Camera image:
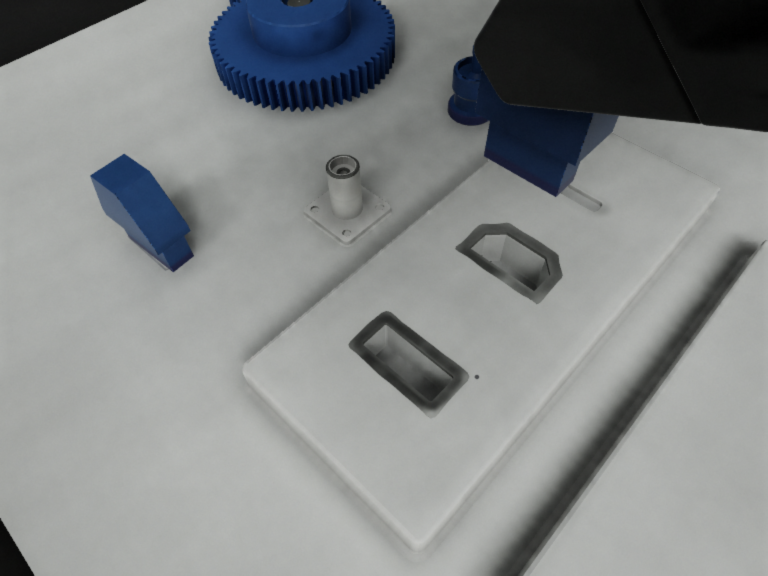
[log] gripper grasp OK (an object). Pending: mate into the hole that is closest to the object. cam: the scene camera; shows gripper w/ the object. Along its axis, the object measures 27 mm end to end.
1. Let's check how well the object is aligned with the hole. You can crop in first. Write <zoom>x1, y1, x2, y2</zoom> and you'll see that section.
<zoom>380, 20, 670, 310</zoom>
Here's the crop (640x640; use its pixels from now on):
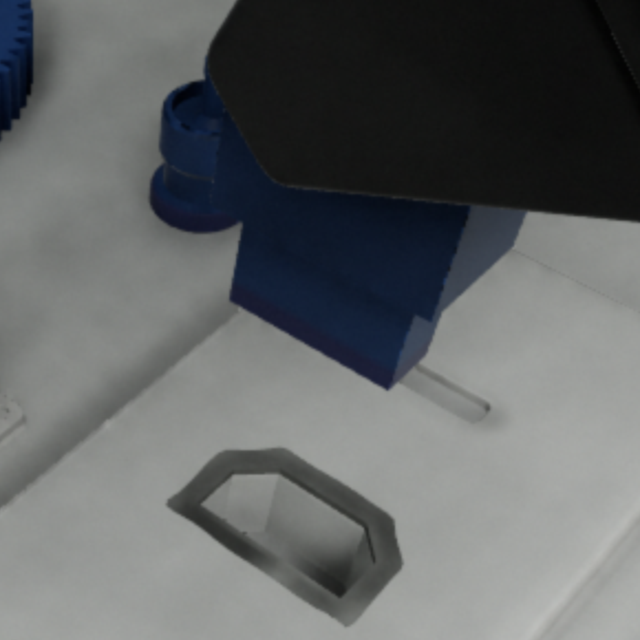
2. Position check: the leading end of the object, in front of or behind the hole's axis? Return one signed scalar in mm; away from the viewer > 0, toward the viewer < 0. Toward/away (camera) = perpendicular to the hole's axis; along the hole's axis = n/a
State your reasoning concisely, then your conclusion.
Leading end at [332, 321], hole at [295, 521]
Gap along the axis ≈ 27.4 mm
Pushed straight in, it lands at [281, 514]
Its miss has a component of 3.9 px away from the viewer
Scale that way ≈ 7.27 px/mm
Offset = 3.9 / 7.27 = 0.5 mm
So: +0.5
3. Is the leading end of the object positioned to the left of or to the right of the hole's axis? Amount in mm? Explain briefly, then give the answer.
Leading end at [332, 321], hole at [295, 521]
Gap along the axis ≈ 27.4 mm
Pushed straight in, it lands at [281, 514]
Its miss has a component of 14.9 px to the left
Scale that way ≈ 9.59 px/mm
Offset = 14.9 / 9.59 = 1.6 mm
So: 1.6 mm left
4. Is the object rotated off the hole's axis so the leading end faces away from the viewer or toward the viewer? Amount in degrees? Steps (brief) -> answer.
Leading end at [332, 321]
10 mm back along its center line: [356, 227]
If it were straight, that would be at [356, 228]
The difference has a component of 0.4 px away from the viewer
At about 7.9 px/mm, that's 0.4 / 7.9 = 0.1 mm
Its upper end leans asin(0.1 / 10) = 1° that way, so its leading end points toward the viewer
So: 1° toward
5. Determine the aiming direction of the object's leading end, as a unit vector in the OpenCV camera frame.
[0.02, 0.57, 0.82]
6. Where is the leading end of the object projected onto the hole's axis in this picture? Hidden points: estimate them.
[348, 328]
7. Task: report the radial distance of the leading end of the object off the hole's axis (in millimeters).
1.6
